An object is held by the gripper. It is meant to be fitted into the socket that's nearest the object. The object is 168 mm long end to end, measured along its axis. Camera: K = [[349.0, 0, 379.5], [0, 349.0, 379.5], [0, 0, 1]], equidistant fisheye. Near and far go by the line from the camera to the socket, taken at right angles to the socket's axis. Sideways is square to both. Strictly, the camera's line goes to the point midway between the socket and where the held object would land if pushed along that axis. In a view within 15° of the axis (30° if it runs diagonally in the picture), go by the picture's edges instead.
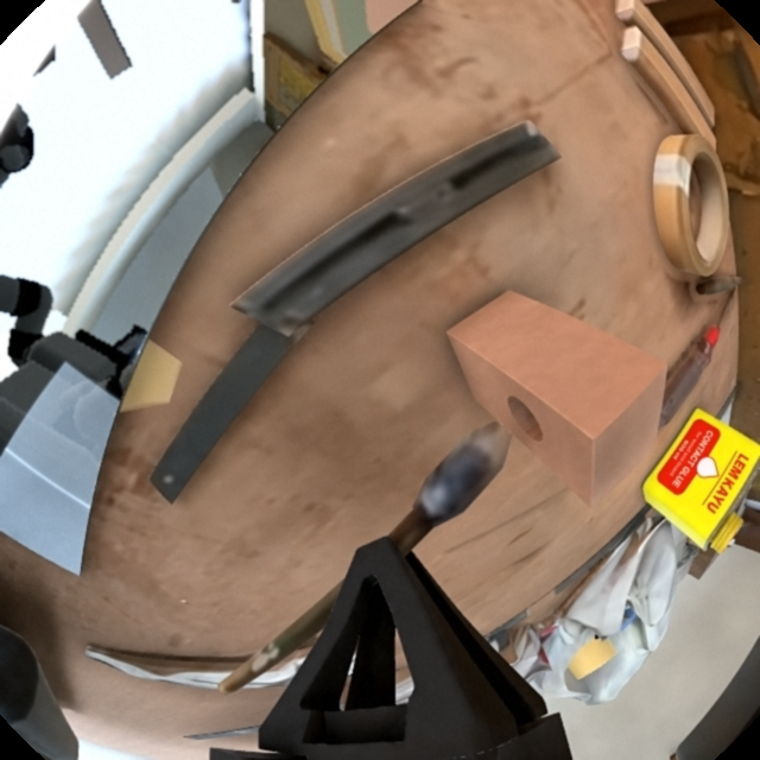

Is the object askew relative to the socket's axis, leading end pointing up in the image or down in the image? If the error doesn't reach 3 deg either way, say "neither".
up

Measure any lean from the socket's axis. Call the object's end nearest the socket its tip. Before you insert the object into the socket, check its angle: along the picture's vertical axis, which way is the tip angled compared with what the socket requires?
Up

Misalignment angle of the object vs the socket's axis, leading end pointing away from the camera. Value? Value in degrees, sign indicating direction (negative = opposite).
0

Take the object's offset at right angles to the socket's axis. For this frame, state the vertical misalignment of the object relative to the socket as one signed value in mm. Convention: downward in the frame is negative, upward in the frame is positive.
+1.9 mm
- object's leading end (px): (502,429)
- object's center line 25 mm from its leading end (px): (456,483)
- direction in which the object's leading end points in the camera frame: [0.69, -0.72, 0.12]
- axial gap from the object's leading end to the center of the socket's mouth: 0.81 cm
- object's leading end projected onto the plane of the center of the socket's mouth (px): (519,416)
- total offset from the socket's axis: 0.32 cm
